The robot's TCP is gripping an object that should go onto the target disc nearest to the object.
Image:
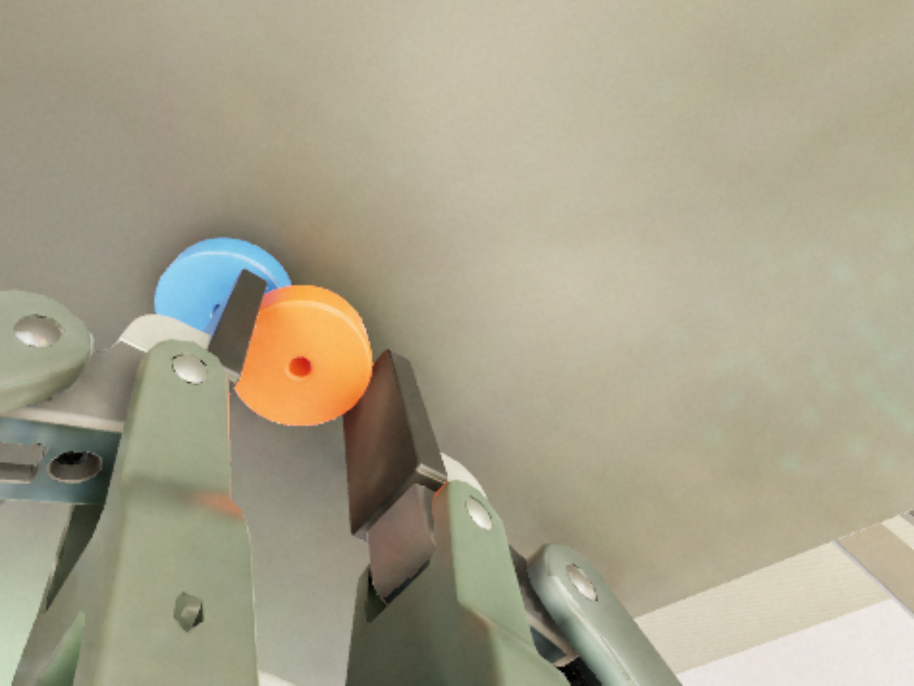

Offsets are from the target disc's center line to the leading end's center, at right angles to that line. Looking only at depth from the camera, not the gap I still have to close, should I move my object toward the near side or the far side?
Toward the near side.
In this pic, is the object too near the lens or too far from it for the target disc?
Too far
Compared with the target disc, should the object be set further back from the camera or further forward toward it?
Further forward
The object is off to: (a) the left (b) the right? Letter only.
b
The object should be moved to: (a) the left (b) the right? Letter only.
a
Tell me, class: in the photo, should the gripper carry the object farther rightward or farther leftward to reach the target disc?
It should carry it farther leftward.
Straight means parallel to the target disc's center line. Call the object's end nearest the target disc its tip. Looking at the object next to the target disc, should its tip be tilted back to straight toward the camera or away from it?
Its tip should be tilted back toward the camera.
